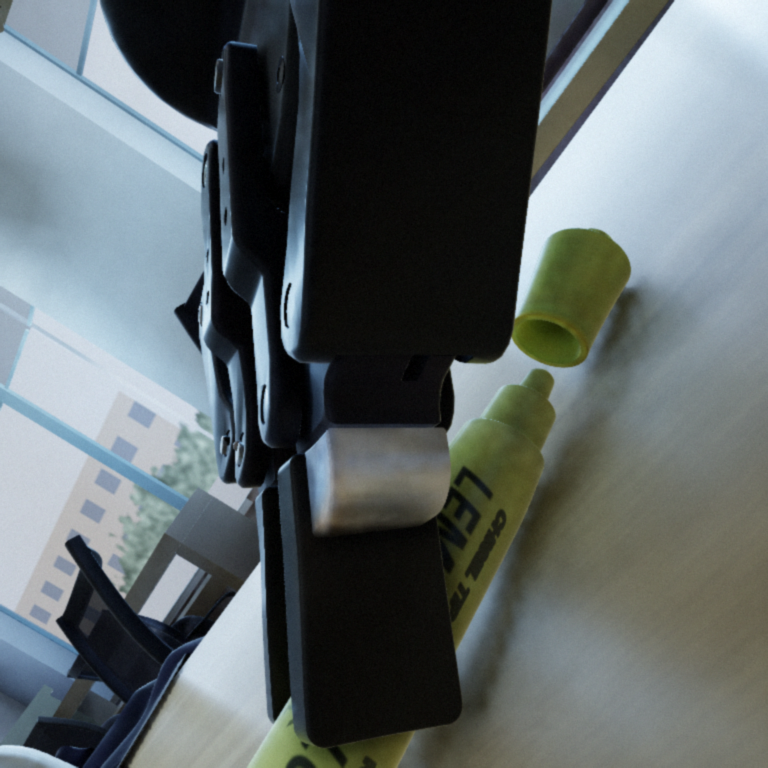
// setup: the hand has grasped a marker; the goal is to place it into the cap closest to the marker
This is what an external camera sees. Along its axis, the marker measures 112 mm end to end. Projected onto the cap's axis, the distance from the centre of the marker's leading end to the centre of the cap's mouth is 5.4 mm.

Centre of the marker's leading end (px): (546,369)
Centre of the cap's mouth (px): (547,342)
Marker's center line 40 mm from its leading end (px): (447,544)
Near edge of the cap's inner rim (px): (556,323)
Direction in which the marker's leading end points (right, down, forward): [0.51, -0.73, 0.46]
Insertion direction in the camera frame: [0.45, -0.78, 0.44]
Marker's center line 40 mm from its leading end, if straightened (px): (460,555)
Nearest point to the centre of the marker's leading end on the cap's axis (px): (537,363)
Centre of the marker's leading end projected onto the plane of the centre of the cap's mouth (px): (556,348)
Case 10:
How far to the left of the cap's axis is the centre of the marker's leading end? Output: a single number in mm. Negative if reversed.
-2
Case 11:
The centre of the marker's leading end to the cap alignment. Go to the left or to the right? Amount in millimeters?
Left, 2 mm
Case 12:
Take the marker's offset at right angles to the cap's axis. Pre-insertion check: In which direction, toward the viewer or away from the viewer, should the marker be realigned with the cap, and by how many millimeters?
Toward the viewer, 1 mm
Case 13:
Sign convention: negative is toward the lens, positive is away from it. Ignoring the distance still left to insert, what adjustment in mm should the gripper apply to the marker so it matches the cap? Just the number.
-1
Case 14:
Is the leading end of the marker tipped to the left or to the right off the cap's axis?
Right
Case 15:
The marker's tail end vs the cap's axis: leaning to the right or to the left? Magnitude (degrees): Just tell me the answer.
Left, 4°
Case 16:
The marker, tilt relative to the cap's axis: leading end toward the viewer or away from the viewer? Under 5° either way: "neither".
neither
